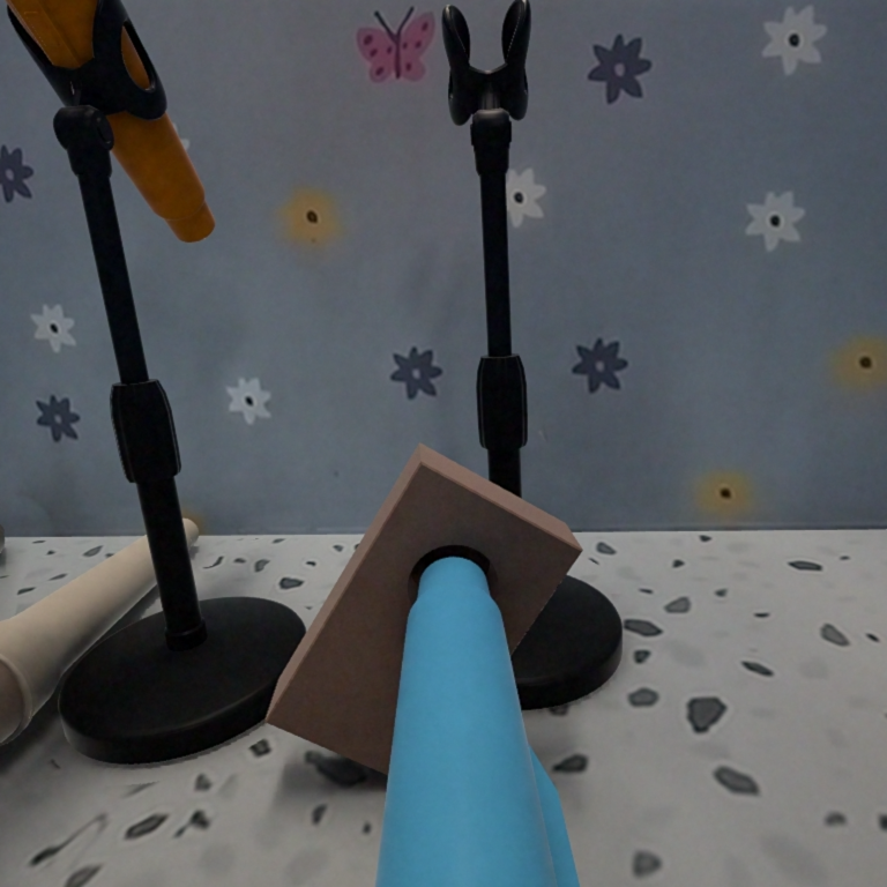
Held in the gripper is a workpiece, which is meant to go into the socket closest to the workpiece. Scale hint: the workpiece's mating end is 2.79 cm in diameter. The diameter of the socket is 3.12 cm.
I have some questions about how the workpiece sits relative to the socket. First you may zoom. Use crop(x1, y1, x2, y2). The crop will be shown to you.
crop(240, 437, 690, 887)
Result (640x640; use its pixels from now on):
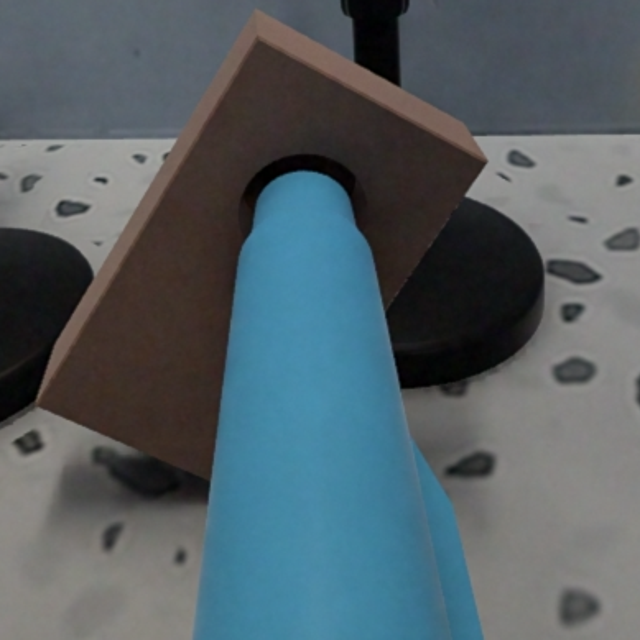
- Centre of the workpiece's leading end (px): (303, 209)
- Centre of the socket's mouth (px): (303, 213)
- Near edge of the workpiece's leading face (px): (296, 168)
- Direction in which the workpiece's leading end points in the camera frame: [-0.01, -0.34, 0.94]
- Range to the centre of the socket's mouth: 20.6 cm
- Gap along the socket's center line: 1.2 mm
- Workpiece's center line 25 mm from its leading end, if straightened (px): (312, 267)
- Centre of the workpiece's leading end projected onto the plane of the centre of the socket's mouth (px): (302, 207)

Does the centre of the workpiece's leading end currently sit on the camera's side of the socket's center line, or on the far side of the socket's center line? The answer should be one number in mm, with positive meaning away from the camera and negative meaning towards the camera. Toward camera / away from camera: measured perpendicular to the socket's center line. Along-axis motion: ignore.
-1.7

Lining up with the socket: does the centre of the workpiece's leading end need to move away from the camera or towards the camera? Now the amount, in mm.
1.7 mm away

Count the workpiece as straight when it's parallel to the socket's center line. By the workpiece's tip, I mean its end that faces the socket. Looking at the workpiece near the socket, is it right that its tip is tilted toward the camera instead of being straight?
Yes

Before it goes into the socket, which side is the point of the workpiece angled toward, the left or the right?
It's angled toward the right.

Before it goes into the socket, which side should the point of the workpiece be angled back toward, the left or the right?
It should be angled back toward the left.
